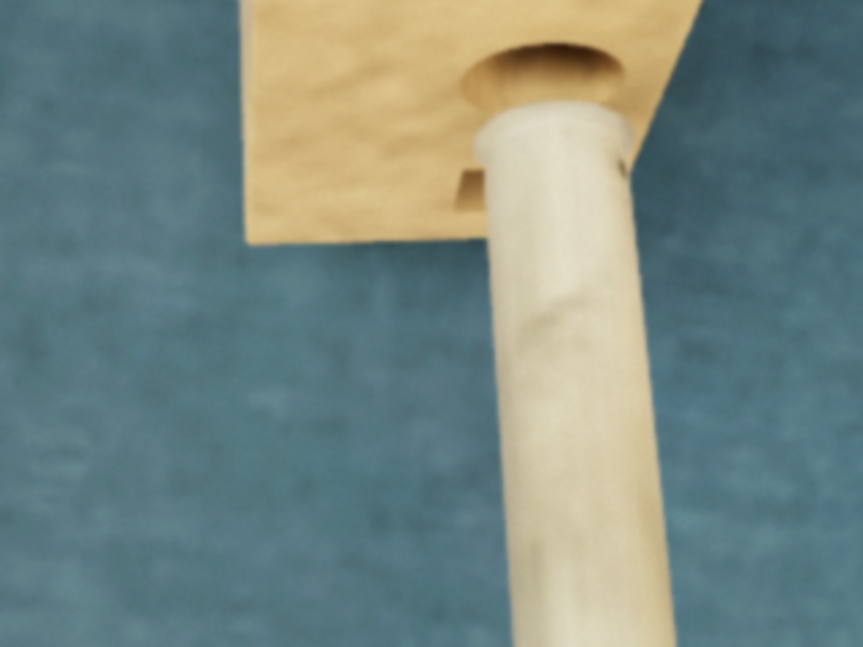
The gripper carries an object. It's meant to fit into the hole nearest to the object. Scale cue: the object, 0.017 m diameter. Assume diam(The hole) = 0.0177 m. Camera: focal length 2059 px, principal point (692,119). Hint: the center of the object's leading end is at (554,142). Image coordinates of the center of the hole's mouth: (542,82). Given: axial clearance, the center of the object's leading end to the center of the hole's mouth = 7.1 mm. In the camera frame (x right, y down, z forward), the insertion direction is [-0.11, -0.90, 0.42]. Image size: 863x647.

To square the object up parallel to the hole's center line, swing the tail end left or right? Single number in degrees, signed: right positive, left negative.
1

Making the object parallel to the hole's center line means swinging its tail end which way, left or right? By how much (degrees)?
right, 1°

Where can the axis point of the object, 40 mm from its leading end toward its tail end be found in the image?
(581,502)

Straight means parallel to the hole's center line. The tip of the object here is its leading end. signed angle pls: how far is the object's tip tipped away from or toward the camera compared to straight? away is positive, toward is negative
+6°

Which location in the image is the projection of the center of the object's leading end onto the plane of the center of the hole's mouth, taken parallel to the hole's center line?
(548,82)

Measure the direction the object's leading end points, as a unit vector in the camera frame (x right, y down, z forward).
[-0.10, -0.85, 0.52]

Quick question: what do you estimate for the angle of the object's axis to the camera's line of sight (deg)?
59°

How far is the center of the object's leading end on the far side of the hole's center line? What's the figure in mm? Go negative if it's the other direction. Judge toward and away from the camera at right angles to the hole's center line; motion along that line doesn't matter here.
0

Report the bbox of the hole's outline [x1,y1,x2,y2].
[459, 43, 625, 118]

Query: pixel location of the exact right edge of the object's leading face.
(634,136)

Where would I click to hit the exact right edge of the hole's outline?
(625,74)

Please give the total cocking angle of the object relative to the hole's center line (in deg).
6°
